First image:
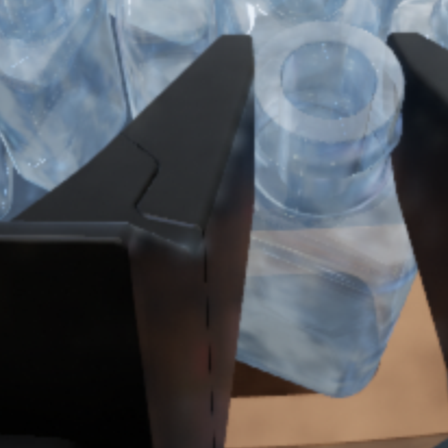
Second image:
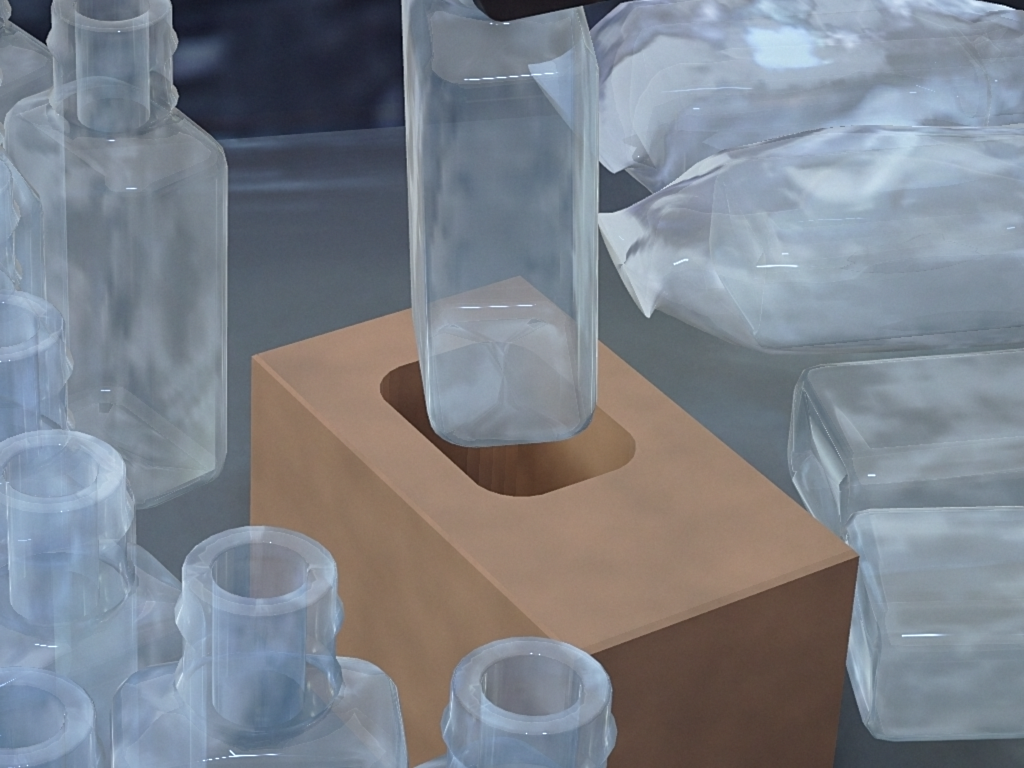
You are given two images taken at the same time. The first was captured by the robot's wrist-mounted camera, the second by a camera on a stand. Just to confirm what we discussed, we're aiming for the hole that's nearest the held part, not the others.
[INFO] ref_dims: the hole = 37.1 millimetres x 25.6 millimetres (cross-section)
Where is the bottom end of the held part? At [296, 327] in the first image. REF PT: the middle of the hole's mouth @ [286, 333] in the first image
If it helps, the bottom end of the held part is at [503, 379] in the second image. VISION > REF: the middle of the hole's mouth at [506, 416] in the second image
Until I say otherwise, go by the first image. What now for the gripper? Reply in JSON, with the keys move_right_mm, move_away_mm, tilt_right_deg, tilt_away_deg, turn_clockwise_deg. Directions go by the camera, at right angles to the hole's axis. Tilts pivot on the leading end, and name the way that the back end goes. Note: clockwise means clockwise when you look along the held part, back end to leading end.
{"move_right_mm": -1.6, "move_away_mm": -0.3, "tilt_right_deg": 2, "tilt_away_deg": -4, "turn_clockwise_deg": -27}

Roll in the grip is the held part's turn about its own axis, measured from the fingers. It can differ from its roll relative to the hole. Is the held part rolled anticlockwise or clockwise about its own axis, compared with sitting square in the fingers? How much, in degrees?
clockwise, 25°
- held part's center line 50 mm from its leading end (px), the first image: [312, 207]
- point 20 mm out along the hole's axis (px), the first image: [293, 304]
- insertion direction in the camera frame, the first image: [-0.02, 0.58, 0.82]
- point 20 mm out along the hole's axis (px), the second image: [513, 295]
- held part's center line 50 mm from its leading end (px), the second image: [499, 73]
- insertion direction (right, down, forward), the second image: [-0.05, 0.84, 0.54]
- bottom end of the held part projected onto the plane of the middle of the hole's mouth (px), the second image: [501, 410]
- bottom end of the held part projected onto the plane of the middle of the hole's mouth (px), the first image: [294, 334]
